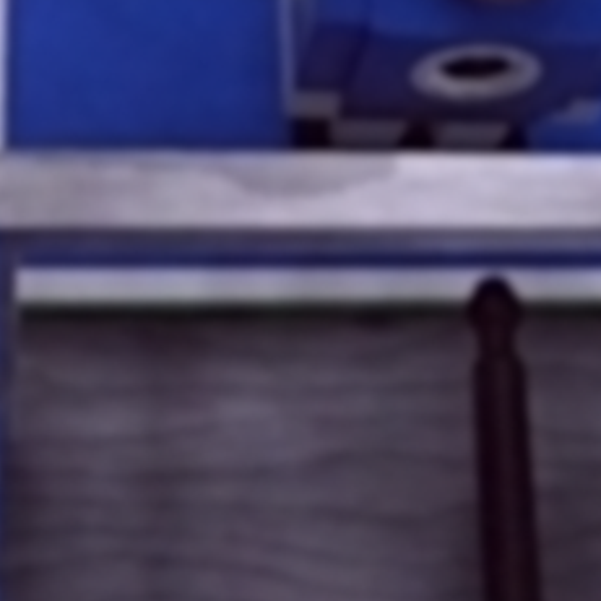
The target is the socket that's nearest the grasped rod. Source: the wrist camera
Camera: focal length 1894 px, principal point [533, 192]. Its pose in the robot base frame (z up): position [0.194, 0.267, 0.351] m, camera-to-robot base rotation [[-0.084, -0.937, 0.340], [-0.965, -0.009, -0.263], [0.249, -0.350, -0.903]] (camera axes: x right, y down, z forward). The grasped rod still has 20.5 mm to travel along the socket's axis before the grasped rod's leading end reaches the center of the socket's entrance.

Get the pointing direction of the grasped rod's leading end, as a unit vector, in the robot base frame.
[1.00, -0.02, -0.01]
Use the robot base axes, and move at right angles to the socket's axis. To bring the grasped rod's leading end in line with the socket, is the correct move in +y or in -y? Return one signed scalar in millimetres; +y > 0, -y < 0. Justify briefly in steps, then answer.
Move right ≈ -0.1 mm, along [0.00, -0.97, 0.25]
Move away from the camera ≈ 1.5 mm, along [0.01, -0.25, -0.97]
y: -0.1 × -0.97 + 1.5 × -0.25 = -0.3 mm
=> -0.3
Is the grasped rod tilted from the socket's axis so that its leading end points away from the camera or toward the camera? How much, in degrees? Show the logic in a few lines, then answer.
Leading end at [492, 277]
20 mm back along its center line: [506, 498]
If it were straight, that would be at [509, 498]
The difference has a component of 0.9 px toward the camera
At about 2.11 px/mm, that's 0.9 / 2.11 = 0.4 mm
Its back end leans asin(0.4 / 20) = 1° that way, so its leading end points away from the camera
=> Away, 1 degree
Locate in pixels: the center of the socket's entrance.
[475, 73]
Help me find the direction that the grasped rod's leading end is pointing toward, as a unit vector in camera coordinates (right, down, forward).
[-0.07, -0.93, 0.35]
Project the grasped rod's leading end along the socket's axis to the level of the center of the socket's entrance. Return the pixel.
[475, 67]
